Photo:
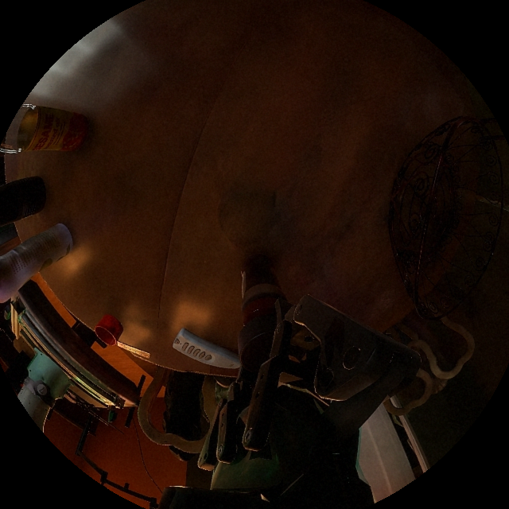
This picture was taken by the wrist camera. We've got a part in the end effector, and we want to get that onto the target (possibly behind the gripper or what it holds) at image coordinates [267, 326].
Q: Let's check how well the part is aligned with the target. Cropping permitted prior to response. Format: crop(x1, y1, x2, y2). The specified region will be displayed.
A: crop(220, 270, 320, 370)
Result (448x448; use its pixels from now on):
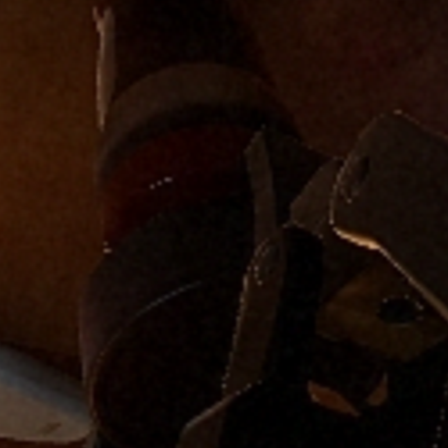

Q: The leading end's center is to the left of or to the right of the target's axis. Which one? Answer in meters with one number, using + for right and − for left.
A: 0.0000

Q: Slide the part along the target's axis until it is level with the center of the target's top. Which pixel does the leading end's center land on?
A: (214, 252)

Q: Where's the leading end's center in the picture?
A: (223, 304)

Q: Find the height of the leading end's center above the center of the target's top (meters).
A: 0.0132

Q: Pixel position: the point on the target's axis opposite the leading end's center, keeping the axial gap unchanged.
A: (222, 305)

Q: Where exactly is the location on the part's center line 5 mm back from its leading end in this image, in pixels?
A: (229, 324)

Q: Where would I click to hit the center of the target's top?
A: (214, 253)

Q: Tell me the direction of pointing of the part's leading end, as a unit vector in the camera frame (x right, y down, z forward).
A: [-0.14, -0.32, 0.94]

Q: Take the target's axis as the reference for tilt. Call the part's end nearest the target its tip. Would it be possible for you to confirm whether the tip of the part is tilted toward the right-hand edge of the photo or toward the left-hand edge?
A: It is tilted toward the left-hand edge.

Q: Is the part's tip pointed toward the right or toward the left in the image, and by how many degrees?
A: Toward the left, 5°

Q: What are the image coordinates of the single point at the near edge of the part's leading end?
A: (203, 195)

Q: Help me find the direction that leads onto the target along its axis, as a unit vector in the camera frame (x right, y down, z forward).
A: [-0.06, -0.40, 0.92]

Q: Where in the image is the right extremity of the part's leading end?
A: (361, 268)
